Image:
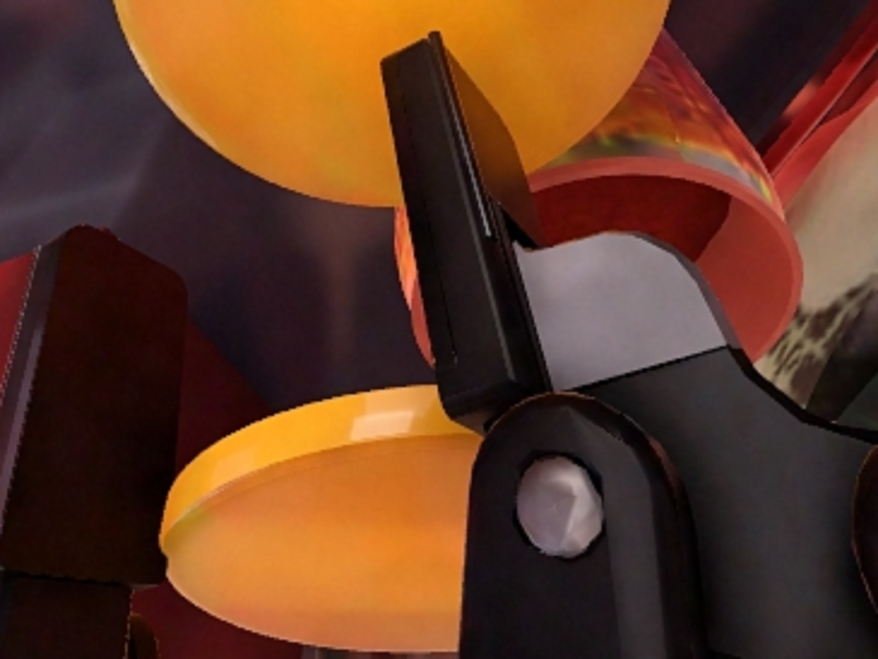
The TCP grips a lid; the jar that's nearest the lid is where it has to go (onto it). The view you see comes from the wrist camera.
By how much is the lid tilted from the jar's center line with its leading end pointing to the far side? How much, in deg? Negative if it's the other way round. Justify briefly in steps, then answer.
Leading end at x=436, y=526
10 mm back along its center line: x=445, y=626
If it were straight, that would be at x=441, y=623
The difference has a component of 3.3 px to the far side
At about 3.97 px/mm, that's 3.3 / 3.97 = 0.8 mm
Its back end leans asin(0.8 / 10) = 5° that way, so its leading end points to the near side
Answer: -5

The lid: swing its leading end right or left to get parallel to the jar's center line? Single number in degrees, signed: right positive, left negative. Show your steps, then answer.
Leading end at x=436, y=526
10 mm back along its center line: x=445, y=626
If it were straight, that would be at x=441, y=623
The difference has a component of 2.7 px right
At about 8.8 px/mm, that's 2.7 / 8.8 = 0.3 mm
Its back end leans asin(0.3 / 10) = 2° that way, so its leading end points left
Answer: 2
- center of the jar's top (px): x=600, y=313
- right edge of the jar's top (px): x=804, y=287
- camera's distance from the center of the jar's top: 12.1 cm
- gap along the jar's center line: 31.7 mm
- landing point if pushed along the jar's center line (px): x=425, y=316
